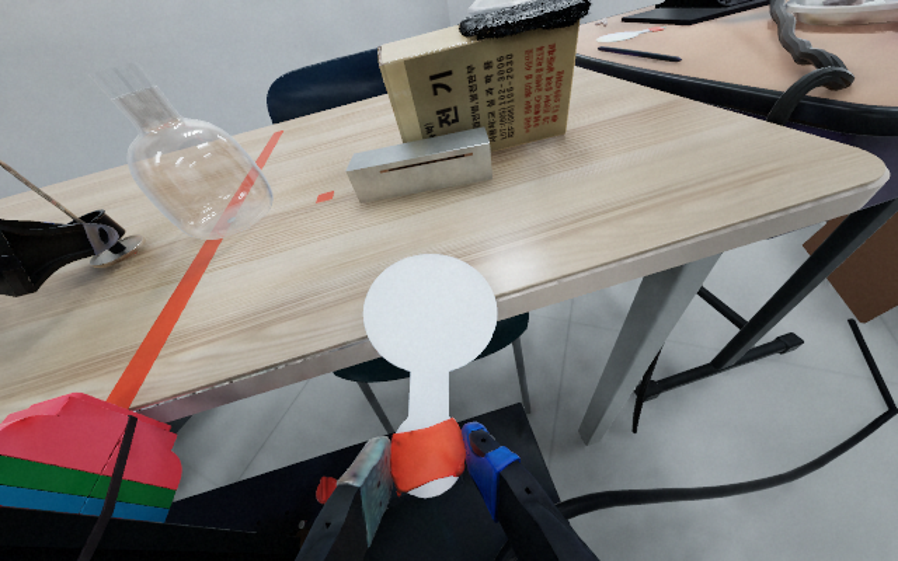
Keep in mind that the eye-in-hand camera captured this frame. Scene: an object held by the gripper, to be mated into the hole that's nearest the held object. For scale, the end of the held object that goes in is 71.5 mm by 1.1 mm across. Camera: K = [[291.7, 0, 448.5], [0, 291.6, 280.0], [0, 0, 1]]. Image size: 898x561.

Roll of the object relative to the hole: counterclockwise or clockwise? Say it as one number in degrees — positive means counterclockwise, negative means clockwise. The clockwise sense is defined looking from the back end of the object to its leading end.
-13
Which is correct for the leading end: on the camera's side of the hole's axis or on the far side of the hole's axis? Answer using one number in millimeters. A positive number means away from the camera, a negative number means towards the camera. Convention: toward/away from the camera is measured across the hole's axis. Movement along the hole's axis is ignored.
-2.1
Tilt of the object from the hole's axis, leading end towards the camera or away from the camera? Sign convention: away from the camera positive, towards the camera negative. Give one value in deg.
-12
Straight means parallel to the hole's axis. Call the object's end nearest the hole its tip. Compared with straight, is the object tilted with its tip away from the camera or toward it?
It's tilted with its tip toward the camera.
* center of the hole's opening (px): (425, 163)
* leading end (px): (432, 254)
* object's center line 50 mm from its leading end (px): (430, 331)
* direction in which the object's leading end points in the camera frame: [-0.01, -0.84, 0.54]
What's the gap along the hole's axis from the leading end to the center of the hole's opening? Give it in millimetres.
Can't tell exactly at this size: about 117 to 147 mm. A closer look would help.
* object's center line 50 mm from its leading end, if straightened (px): (431, 321)
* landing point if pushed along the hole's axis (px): (433, 161)
